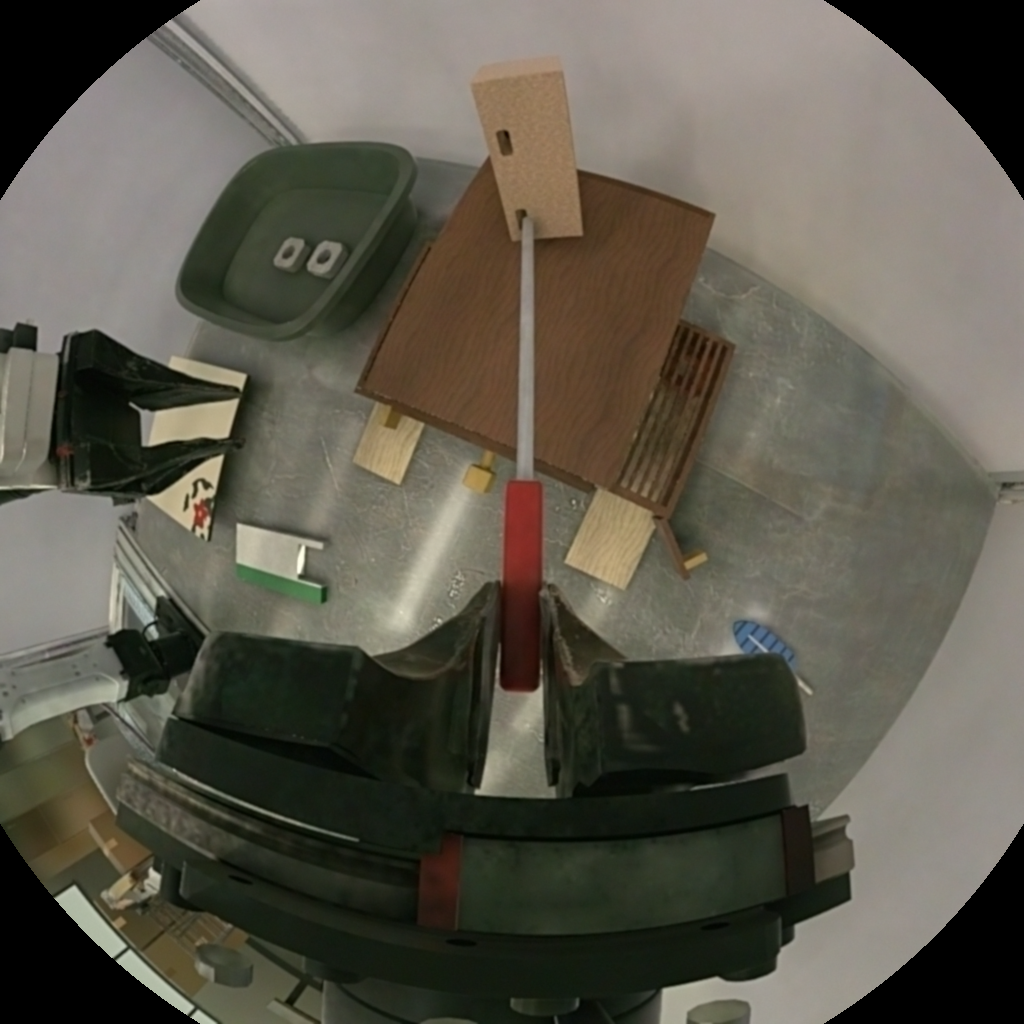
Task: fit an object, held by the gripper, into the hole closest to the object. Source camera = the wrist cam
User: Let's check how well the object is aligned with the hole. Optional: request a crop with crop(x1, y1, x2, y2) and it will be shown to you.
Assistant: crop(470, 200, 570, 300)
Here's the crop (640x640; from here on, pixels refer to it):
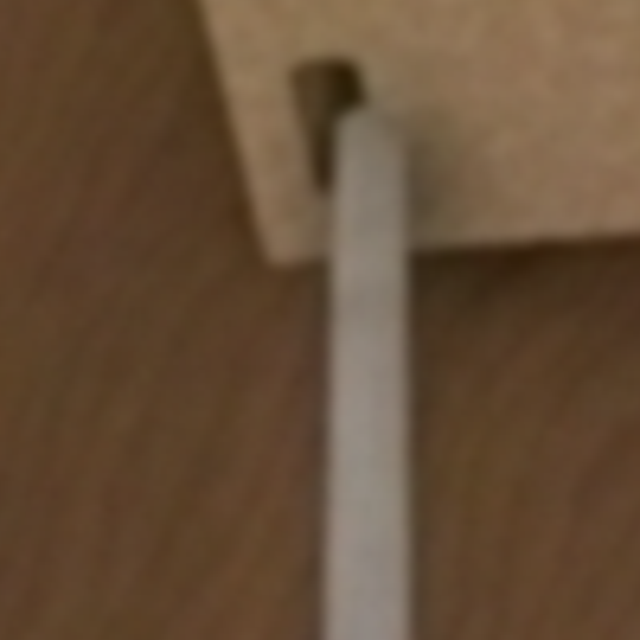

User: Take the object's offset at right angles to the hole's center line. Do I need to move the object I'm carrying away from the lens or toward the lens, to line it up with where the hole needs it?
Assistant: I need to move it toward the lens.

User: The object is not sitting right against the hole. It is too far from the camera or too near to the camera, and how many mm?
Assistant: Too far from the camera, by 2.0 mm.

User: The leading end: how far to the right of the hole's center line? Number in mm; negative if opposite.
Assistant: 3.5

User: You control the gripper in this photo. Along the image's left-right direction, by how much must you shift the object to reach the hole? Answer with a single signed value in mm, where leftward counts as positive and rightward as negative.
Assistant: +3.5 mm

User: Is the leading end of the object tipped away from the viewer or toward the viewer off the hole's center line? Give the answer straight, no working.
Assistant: Toward

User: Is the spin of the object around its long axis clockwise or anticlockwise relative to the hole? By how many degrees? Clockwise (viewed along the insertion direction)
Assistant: 9° clockwise

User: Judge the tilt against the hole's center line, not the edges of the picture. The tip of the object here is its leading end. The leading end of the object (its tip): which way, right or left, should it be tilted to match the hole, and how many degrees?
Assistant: Right, 2°

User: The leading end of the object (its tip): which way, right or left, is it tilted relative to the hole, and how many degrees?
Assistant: Left, 2°

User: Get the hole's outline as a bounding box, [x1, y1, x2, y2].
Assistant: [289, 56, 382, 197]

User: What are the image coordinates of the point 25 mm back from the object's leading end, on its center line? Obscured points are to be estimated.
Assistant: (370,324)

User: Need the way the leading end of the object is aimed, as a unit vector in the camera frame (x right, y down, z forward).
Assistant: [0.03, -0.96, 0.27]

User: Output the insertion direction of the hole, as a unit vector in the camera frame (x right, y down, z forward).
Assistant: [0.05, -0.95, 0.30]

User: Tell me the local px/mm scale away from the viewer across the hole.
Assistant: 8.3

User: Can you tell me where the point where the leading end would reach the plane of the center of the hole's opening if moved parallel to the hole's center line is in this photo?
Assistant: (372,146)

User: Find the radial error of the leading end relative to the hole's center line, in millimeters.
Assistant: 4.1
